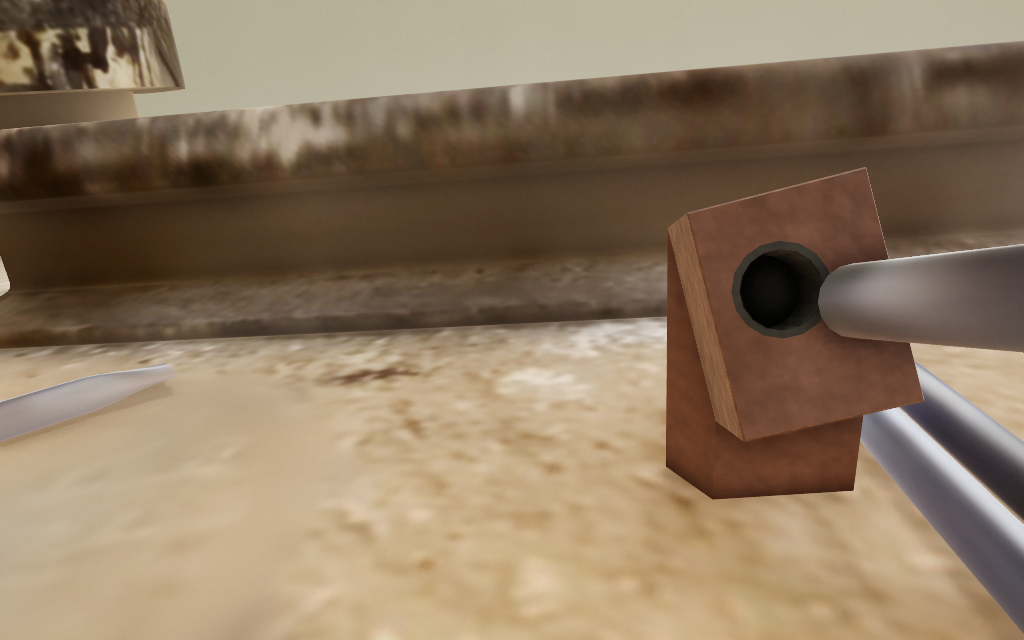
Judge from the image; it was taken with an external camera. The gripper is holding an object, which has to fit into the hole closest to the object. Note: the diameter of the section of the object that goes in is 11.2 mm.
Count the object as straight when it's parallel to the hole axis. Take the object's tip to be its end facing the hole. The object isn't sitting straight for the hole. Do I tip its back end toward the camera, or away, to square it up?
Toward
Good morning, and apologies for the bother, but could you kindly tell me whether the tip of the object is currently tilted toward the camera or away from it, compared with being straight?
Toward
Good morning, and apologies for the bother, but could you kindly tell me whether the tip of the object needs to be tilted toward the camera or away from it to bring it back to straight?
Away
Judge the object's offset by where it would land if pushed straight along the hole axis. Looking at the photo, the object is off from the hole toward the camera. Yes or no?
No
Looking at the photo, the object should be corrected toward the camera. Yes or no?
Yes
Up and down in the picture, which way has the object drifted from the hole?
Down
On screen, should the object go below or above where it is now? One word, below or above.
above
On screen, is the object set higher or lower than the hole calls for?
lower
